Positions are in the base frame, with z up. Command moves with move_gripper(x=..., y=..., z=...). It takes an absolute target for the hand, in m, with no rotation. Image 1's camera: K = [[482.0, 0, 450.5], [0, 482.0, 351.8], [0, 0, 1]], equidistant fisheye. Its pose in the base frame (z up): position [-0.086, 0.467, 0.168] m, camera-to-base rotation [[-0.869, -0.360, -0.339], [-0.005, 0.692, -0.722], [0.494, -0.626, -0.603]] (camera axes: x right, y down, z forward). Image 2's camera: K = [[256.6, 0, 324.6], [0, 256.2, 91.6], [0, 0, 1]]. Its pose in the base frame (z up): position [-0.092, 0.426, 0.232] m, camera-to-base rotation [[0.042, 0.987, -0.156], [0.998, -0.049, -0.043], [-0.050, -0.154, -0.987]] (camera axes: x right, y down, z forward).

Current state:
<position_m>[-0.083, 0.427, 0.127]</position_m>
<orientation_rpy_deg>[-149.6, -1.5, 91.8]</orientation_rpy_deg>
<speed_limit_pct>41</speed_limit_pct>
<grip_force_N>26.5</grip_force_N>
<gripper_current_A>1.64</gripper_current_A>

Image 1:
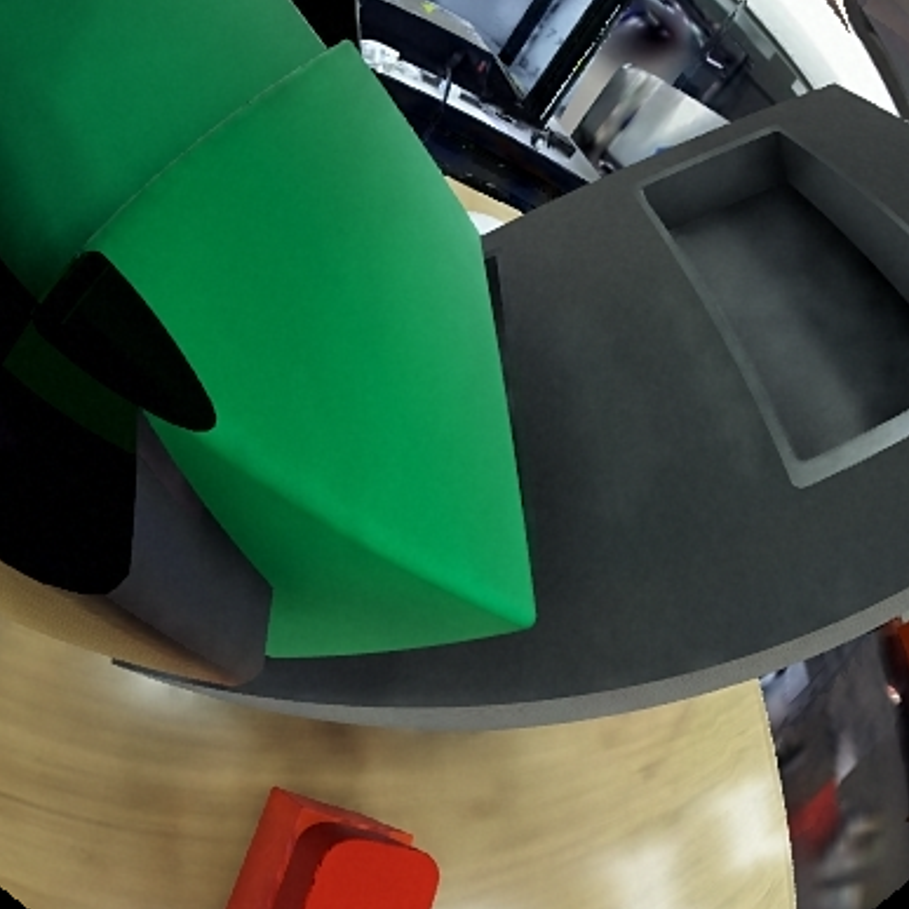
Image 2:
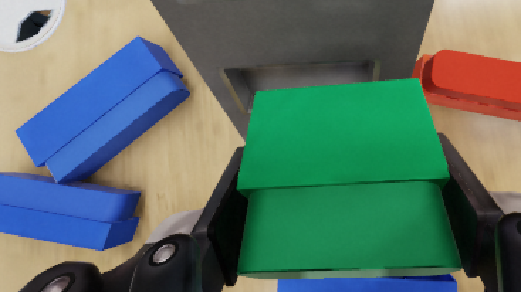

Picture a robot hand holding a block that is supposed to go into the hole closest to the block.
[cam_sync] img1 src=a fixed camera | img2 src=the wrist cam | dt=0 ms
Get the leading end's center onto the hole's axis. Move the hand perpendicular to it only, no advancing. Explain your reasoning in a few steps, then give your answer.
Now at [-0.083, 0.427, 0.127]
Move by [0.004, -0.017, -0.007]
x: -0.083 + 0.004 = -0.079
y: 0.427 - 0.017 = 0.410
z: 0.127 - 0.007 = 0.120
So: move_gripper(x=-0.079, y=0.410, z=0.120)
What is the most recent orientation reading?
[-149.6, -1.5, 91.8]
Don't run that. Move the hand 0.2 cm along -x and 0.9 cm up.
move_gripper(x=-0.085, y=0.427, z=0.136)
